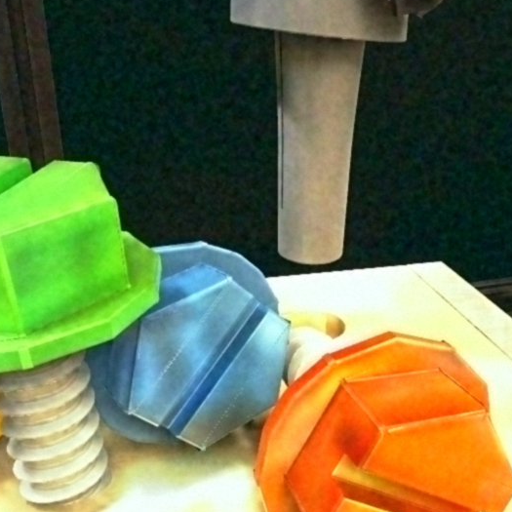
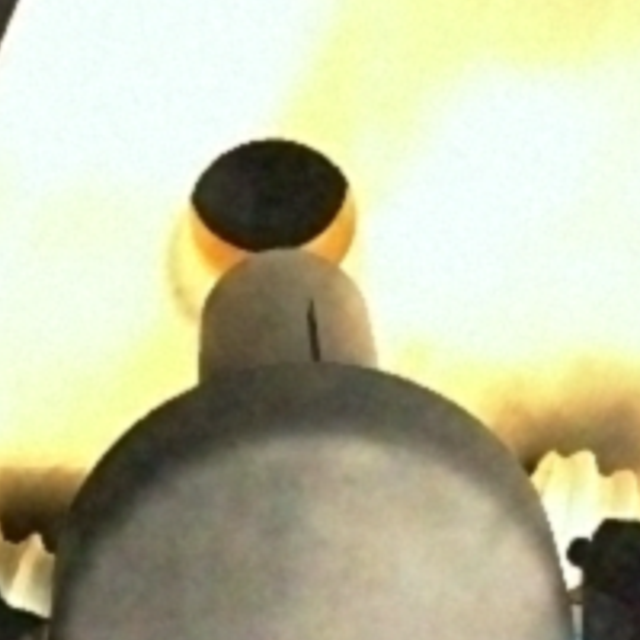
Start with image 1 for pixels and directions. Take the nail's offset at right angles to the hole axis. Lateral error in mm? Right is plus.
-1.4 mm
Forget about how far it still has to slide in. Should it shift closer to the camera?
No
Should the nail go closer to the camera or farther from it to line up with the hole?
Farther
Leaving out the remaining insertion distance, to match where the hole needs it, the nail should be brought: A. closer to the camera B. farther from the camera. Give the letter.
B
